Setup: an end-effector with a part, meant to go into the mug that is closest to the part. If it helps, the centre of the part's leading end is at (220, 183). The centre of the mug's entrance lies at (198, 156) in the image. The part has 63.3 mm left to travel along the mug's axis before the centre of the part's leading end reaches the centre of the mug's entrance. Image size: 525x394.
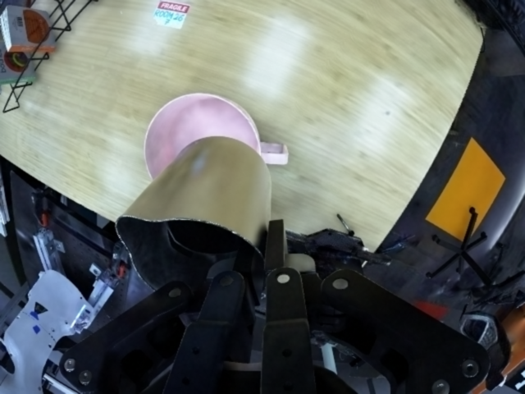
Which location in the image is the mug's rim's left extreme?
(145, 158)

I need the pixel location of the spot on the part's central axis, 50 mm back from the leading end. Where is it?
(208, 227)

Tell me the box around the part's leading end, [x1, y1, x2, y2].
[172, 135, 270, 222]

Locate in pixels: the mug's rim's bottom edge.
(204, 210)

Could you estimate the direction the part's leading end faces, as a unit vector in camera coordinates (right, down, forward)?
[-0.01, -0.55, 0.84]

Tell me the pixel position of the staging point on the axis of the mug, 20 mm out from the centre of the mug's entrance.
(192, 161)

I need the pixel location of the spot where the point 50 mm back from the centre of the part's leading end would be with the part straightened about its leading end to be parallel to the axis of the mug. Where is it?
(204, 216)

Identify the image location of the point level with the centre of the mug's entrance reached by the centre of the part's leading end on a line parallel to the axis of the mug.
(231, 160)

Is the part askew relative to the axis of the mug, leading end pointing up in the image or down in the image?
up

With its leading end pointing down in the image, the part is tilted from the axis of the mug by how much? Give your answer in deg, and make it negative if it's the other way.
-9

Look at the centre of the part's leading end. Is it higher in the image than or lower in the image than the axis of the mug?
lower
